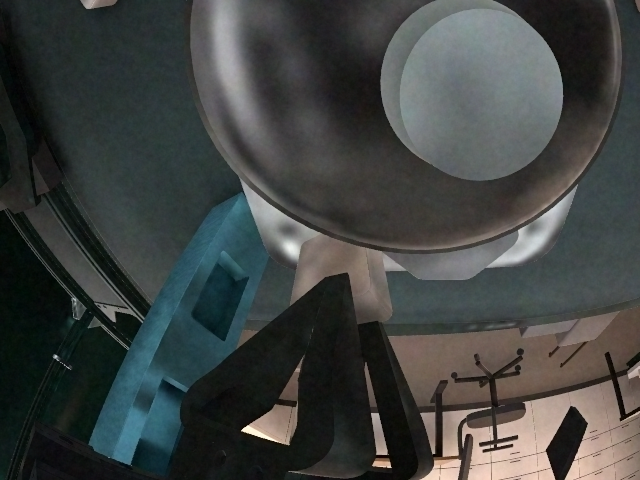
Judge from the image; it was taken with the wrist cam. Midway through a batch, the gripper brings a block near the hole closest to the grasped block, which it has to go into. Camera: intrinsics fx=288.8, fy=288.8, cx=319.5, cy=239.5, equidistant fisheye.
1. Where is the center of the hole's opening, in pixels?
(222, 294)
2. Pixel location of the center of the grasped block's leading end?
(307, 286)
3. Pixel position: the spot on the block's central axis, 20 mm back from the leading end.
(344, 274)
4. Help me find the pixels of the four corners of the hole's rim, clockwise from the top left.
(223, 249), (249, 276), (224, 342), (189, 315)
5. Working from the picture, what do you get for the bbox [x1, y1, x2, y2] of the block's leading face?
[286, 242, 323, 333]
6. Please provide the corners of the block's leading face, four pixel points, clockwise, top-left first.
(300, 242), (323, 268), (316, 333), (286, 309)
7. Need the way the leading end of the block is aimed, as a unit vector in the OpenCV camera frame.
[-0.83, 0.34, 0.43]
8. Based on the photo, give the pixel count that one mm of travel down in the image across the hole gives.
1.9
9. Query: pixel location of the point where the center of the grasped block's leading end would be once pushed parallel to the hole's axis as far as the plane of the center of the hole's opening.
(241, 302)
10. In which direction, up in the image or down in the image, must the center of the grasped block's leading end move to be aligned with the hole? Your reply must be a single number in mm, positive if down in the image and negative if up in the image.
-6.6
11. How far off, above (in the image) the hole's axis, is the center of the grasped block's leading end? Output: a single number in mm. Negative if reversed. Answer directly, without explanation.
-6.6
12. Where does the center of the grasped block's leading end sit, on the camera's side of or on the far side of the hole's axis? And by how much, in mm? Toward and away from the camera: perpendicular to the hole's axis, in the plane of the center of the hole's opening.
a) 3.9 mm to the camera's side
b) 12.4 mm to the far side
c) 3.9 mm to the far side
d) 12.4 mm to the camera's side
b
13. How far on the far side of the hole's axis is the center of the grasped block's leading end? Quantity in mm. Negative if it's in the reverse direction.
12.4
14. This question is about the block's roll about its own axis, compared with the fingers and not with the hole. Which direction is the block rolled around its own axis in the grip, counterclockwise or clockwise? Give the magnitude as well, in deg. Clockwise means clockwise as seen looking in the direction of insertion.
1 deg counterclockwise
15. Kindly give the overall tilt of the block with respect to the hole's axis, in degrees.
4
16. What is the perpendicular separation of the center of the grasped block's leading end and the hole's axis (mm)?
14.0
